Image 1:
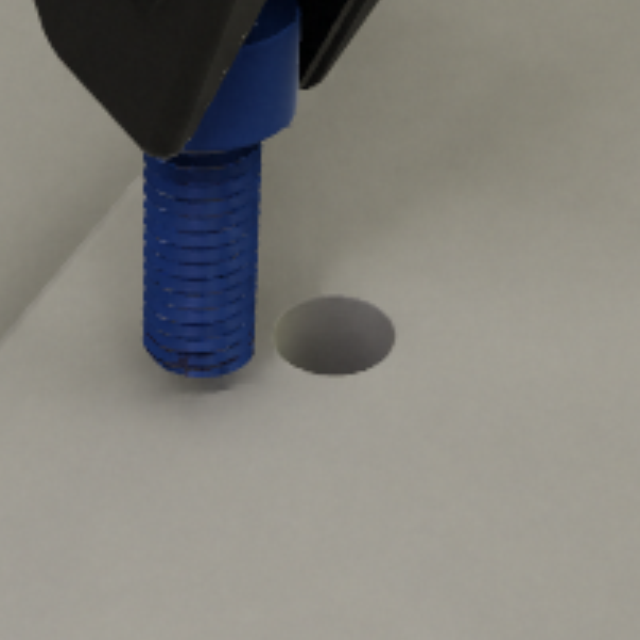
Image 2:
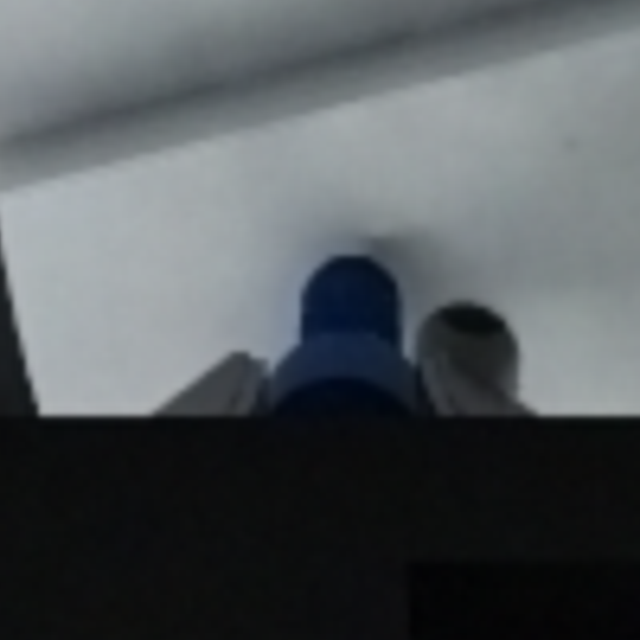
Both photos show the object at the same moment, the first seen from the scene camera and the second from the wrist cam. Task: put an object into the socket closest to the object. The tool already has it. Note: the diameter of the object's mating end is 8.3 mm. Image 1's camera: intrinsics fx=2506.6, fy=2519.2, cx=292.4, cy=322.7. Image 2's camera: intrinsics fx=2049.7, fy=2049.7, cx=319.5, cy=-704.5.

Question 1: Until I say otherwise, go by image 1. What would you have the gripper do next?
Tilt the object's back end 2° left and 5° closer to the camera, pivoting on its leading end. Shift the object 10 mm right and 4 mm farther from the camera. Then push it straight in.

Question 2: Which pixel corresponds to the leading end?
(198, 346)

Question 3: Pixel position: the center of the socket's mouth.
(333, 333)

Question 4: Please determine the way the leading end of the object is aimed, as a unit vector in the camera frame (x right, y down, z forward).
[-0.03, 0.82, 0.57]

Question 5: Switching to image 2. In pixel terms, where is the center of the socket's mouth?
(465, 359)

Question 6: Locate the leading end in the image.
(351, 303)

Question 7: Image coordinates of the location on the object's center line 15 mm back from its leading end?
(345, 386)

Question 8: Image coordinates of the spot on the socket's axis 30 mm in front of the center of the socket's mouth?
(435, 567)

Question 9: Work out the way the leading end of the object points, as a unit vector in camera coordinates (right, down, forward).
[0.05, 0.07, 1.00]

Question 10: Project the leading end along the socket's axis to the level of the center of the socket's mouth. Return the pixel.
(354, 292)

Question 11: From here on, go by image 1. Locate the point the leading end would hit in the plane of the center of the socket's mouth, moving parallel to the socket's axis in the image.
(199, 367)

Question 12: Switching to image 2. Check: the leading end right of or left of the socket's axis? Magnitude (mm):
left, 10 mm

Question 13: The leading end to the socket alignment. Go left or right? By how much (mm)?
right, 10 mm
